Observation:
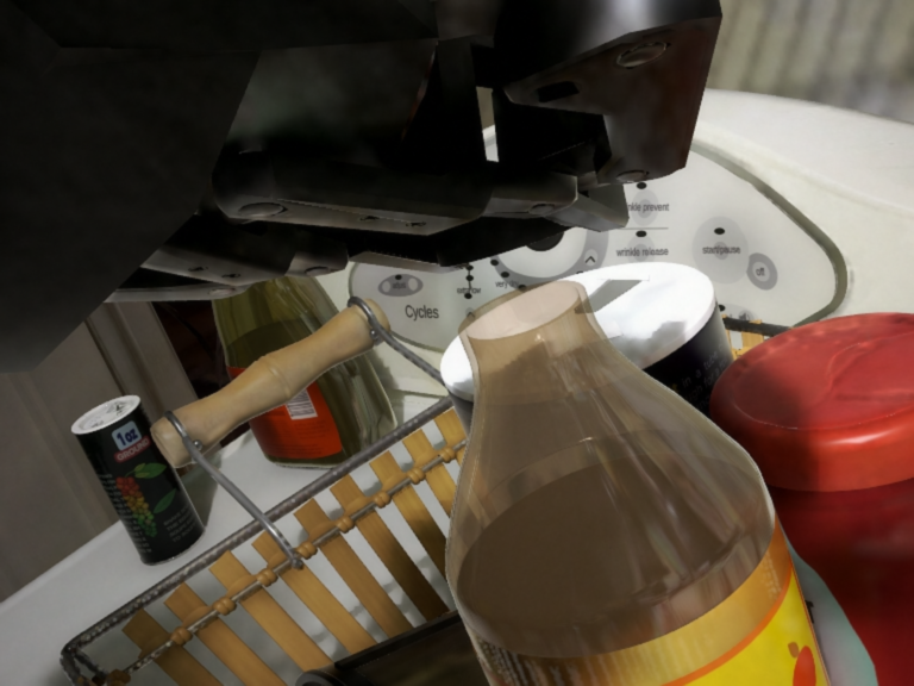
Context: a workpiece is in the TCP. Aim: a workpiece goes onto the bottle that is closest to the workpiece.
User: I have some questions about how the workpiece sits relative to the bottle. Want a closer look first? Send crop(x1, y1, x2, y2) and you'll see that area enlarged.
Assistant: crop(400, 180, 650, 430)
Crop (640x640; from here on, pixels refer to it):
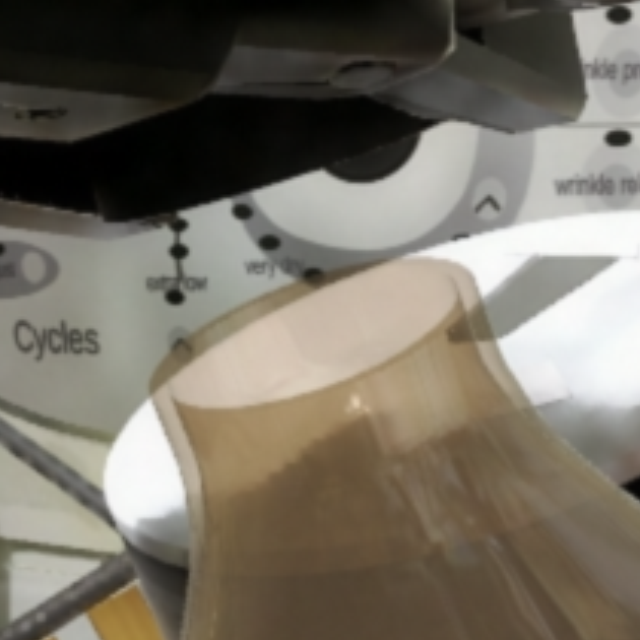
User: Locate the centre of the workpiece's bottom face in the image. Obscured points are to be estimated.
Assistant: (285, 165)
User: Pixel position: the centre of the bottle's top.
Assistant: (309, 332)
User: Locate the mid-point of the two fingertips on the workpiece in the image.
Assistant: (328, 72)
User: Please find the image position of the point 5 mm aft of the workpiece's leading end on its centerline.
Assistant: (266, 104)
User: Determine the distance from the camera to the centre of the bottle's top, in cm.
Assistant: 20.3 cm
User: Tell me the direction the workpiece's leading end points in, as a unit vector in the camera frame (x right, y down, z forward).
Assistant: [0.31, 0.94, 0.15]
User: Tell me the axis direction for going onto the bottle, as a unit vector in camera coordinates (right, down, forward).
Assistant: [0.33, 0.88, 0.35]
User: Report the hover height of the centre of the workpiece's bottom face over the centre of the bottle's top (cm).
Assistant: 1.00
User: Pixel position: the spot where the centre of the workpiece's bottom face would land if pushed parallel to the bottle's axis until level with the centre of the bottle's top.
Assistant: (324, 279)
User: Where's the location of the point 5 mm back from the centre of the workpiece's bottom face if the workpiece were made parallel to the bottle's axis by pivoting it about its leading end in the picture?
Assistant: (265, 107)
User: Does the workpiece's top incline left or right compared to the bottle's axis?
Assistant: Right
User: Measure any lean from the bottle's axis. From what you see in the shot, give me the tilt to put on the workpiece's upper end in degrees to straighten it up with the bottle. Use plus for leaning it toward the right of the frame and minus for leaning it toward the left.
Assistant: -2°
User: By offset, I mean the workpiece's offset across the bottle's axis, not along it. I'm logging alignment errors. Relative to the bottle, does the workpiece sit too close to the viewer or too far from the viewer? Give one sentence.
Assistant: It sits too far from the viewer.
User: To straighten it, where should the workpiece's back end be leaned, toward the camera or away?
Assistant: It should be leaned toward the camera.
